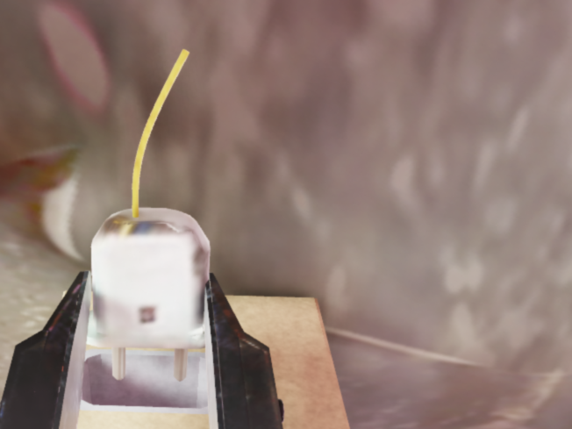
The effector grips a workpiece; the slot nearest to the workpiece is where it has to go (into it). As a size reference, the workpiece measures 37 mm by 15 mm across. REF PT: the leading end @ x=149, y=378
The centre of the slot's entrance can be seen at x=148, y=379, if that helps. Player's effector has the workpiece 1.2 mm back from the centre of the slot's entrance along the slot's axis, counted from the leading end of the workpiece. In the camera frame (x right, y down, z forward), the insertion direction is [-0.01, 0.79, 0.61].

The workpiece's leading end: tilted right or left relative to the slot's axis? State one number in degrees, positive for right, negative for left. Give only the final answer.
-0.6

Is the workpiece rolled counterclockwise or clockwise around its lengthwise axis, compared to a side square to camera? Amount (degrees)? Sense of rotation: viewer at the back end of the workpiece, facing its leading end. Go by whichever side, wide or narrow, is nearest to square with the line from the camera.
clockwise, 1.0 degrees

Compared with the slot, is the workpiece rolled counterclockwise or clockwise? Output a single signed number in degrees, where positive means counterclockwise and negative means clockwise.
1.4

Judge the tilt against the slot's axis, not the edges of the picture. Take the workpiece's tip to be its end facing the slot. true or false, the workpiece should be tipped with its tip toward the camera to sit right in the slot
false

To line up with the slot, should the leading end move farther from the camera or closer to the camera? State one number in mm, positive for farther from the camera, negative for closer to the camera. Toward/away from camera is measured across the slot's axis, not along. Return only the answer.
0.5

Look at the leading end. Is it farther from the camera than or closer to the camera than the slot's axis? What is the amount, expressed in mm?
closer, 0.5 mm
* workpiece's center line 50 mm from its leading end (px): x=150, y=224
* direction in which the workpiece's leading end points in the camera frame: [-0.02, 0.87, 0.49]
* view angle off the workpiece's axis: 49.0 degrees
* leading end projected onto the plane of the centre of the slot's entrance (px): x=149, y=381
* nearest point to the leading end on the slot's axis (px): x=148, y=377
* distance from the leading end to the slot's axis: 0.6 mm
